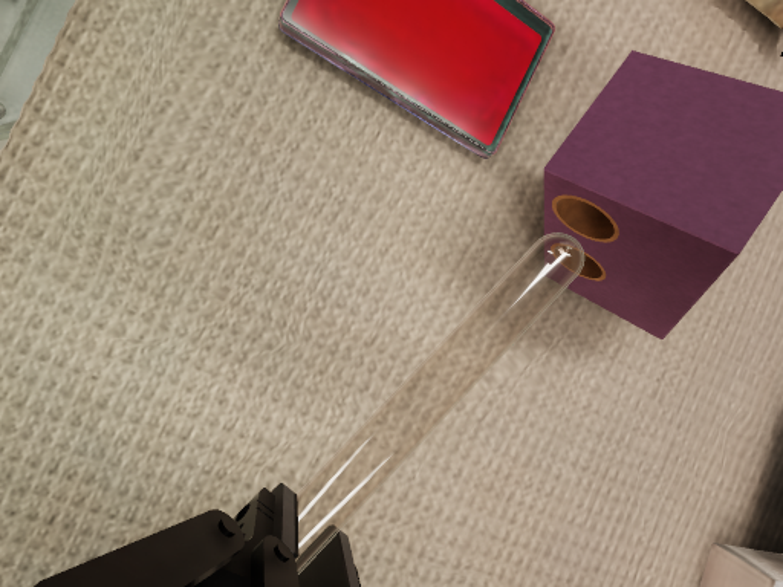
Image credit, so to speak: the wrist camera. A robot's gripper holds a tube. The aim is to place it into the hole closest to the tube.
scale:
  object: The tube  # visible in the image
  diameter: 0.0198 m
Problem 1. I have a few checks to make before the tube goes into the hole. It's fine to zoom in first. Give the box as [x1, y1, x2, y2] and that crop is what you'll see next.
[440, 140, 730, 430]
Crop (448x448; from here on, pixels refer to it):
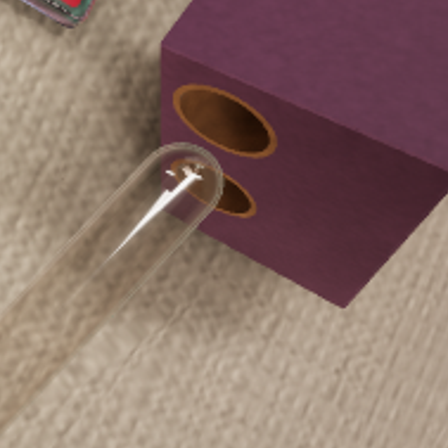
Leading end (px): [206, 155]
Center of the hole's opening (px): [222, 122]
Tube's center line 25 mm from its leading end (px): [138, 227]
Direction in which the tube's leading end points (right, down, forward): [0.70, -0.71, 0.09]
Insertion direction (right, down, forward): [0.60, -0.79, 0.10]
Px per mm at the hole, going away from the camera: 1.8
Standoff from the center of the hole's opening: 12.7 mm
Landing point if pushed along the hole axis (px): [234, 115]

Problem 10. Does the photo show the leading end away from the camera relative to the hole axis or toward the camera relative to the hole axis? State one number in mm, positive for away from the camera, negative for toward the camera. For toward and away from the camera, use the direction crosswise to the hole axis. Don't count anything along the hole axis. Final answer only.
-6.2

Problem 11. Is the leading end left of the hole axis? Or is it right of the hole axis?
Right

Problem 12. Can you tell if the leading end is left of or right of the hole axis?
Right

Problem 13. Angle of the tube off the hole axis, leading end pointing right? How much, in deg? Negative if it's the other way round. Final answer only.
6.9

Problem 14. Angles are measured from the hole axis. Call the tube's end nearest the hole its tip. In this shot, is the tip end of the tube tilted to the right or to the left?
It's tilted to the right.
